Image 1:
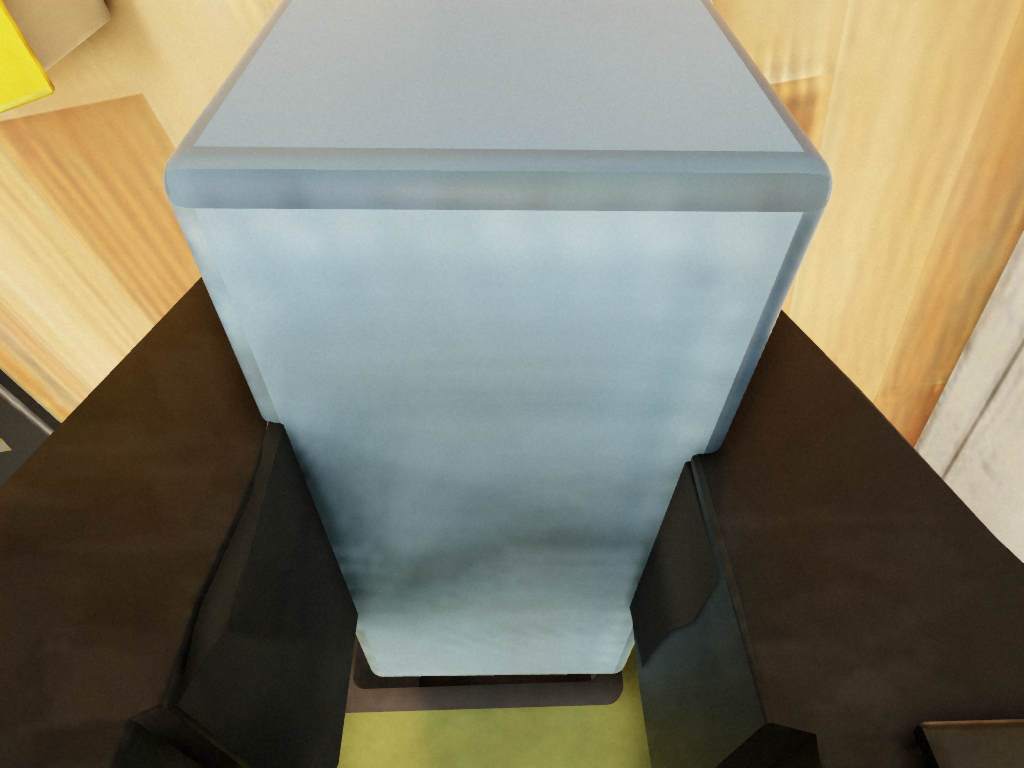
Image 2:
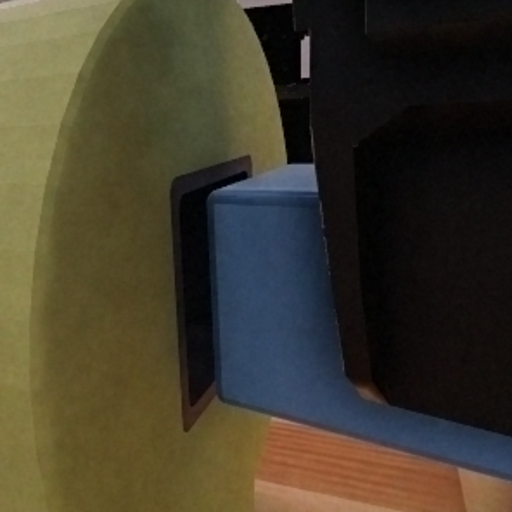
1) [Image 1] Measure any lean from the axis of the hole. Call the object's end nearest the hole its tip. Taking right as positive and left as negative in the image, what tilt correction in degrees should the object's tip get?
6°
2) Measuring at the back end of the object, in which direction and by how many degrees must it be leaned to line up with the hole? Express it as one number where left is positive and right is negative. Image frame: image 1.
+6°
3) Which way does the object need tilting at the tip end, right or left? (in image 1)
Right
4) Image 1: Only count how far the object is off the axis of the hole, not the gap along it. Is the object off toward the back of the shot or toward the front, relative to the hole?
Toward the front
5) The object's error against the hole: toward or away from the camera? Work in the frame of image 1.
Toward
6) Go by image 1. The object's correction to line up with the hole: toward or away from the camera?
Away
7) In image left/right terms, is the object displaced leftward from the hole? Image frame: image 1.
No
